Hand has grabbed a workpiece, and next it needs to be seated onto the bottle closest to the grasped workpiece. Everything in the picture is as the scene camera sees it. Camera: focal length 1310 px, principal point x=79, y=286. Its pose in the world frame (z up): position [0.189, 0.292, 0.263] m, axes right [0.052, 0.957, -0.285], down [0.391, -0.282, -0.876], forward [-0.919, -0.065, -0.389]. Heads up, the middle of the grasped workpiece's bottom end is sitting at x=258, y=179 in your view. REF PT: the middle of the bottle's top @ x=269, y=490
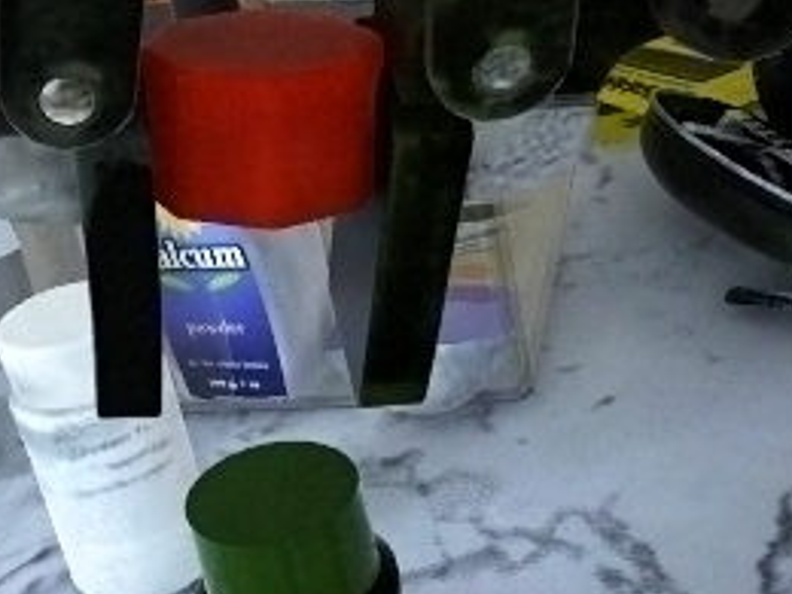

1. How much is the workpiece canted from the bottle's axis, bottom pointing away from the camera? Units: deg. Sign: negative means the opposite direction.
3
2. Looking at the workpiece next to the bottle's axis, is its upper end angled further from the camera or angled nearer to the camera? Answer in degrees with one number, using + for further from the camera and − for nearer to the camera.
-3
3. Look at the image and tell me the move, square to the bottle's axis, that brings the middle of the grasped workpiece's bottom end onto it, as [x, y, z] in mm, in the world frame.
[-1.7, -7.3, 0.0]
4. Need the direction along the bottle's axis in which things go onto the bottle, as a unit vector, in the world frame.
[0.00, 0.00, -1.00]
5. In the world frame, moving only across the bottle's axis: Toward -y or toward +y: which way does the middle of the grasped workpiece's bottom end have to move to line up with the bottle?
-y
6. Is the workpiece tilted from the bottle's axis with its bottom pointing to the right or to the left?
left
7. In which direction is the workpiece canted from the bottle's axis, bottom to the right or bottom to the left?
left
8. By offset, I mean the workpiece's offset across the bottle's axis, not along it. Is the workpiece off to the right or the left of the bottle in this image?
The right
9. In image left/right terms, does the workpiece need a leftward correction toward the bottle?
Yes
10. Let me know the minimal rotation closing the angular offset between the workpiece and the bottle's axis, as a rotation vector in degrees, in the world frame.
[13, -4, 0]
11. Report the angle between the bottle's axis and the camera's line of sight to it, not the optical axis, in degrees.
56°
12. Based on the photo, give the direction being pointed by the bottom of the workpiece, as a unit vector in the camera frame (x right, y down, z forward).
[0.06, 0.89, 0.45]
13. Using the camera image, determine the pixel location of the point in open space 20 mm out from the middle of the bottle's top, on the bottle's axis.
x=227, y=338
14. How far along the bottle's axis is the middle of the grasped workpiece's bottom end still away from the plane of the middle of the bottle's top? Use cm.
3.7 cm
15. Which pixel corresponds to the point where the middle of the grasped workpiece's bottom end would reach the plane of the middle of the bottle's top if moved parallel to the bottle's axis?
x=335, y=481
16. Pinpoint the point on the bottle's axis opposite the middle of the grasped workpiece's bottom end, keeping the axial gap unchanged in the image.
x=187, y=195
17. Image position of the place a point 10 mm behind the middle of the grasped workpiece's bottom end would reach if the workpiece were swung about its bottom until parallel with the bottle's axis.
x=234, y=86
